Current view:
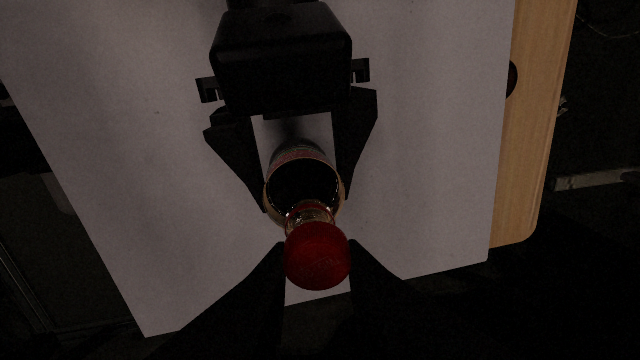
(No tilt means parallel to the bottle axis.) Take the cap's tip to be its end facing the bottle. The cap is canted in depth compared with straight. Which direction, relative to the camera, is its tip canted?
Toward the camera

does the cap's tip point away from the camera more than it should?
no

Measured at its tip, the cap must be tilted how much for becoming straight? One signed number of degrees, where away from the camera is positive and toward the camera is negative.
+3.9°

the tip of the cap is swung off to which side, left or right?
right

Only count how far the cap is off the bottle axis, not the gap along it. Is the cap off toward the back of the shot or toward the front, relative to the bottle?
Toward the front
